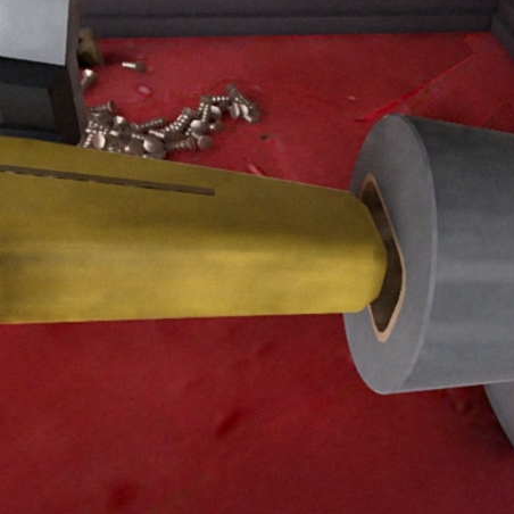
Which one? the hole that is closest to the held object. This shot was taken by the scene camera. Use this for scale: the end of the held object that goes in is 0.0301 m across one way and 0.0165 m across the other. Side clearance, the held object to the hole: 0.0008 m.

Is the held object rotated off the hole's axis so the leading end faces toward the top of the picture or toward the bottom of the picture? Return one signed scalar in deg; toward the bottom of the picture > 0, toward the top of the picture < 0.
+2

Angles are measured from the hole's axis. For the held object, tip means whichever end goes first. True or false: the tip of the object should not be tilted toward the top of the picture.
False

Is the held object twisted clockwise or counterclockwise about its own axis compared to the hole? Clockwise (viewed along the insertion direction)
Counterclockwise

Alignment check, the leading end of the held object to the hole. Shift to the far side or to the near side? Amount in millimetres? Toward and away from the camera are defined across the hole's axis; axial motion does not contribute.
Far side, 2.5 mm

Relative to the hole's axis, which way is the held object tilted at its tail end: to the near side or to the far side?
Far side

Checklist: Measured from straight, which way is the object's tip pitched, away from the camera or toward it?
The tip is pitched 2° toward the camera.

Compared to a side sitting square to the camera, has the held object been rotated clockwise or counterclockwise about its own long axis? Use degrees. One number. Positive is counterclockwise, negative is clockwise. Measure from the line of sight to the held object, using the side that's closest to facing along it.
-30
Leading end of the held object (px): (370, 248)
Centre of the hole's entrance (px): (374, 251)
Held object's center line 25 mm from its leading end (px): (228, 238)
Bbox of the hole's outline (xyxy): [353, 181, 402, 332]
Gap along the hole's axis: 1.7 mm
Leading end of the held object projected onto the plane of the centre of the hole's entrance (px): (378, 249)
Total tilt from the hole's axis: 3 degrees
